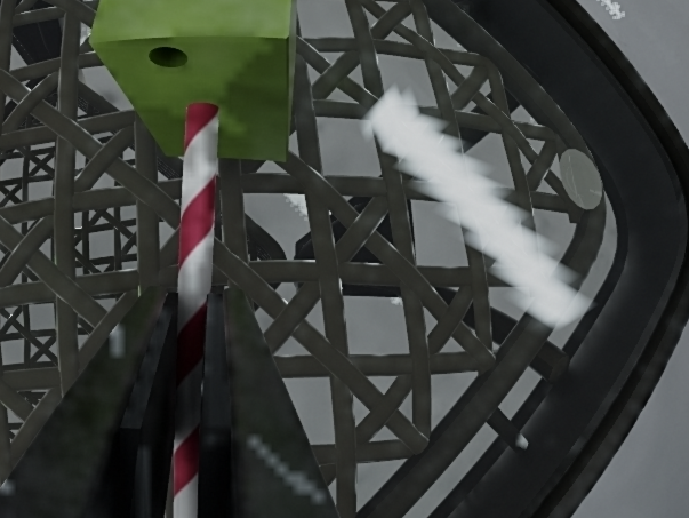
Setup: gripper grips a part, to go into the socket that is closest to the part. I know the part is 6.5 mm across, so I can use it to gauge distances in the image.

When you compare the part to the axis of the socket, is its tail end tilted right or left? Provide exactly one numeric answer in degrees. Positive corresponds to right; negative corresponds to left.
4

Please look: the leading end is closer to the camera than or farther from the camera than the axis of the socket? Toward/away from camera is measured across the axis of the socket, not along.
Farther

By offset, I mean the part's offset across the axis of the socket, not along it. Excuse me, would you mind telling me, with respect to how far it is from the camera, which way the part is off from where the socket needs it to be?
Too far from the camera

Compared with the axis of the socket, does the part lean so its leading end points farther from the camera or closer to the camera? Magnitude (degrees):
5° closer

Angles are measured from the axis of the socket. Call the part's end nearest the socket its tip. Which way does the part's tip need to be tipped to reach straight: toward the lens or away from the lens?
Away from the lens, by 5°.
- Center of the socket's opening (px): (168, 57)
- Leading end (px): (202, 108)
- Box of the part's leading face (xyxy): [186, 102, 219, 114]
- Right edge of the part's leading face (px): (219, 109)
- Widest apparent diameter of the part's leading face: 33 px
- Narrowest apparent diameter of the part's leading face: 12 px
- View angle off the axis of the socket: 57°
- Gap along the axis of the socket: 6.7 mm
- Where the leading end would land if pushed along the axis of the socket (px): (206, 81)
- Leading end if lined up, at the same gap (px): (163, 85)
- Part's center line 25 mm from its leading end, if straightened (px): (188, 223)
